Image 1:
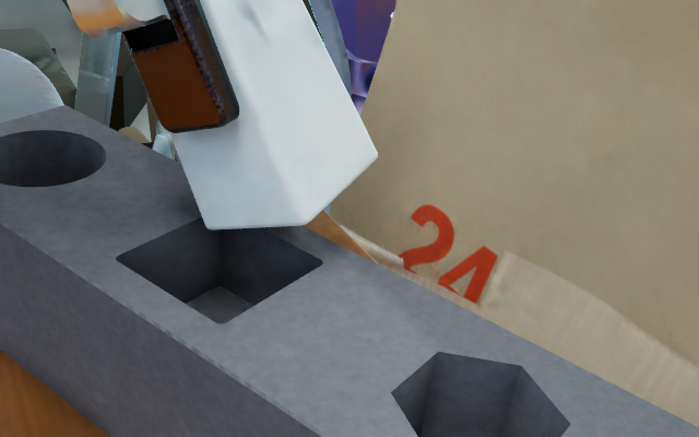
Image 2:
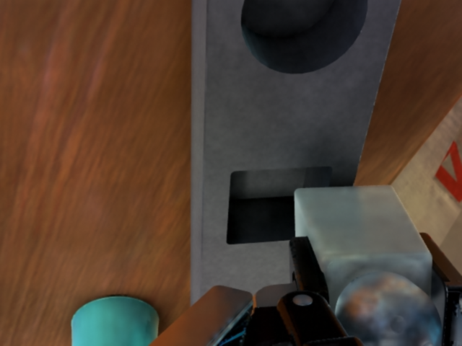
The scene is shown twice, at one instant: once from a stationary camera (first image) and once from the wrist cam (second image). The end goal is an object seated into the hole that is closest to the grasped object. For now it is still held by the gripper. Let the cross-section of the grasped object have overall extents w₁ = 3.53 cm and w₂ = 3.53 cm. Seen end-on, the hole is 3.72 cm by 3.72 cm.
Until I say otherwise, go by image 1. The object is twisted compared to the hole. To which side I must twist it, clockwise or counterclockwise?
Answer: Clockwise
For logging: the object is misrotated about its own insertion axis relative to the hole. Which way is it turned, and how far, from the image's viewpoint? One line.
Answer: counterclockwise 5 degrees
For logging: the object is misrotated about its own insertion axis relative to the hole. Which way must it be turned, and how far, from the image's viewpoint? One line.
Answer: clockwise 5 degrees
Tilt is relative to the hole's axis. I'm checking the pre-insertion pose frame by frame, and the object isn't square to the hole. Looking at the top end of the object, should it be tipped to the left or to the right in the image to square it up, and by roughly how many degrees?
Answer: To the right, about 26°
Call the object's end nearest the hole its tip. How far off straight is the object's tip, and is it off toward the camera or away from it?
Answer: 8°, toward the camera
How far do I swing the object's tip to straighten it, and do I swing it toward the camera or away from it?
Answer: 8°, away from the camera
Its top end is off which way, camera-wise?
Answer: Away from the camera.
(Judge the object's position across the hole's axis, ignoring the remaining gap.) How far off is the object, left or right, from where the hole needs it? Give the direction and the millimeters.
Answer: 17.3 mm right
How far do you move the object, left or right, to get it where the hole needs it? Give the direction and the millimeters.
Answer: 17.3 mm left
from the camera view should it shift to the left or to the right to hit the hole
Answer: to the left
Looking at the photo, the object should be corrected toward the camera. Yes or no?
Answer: Yes
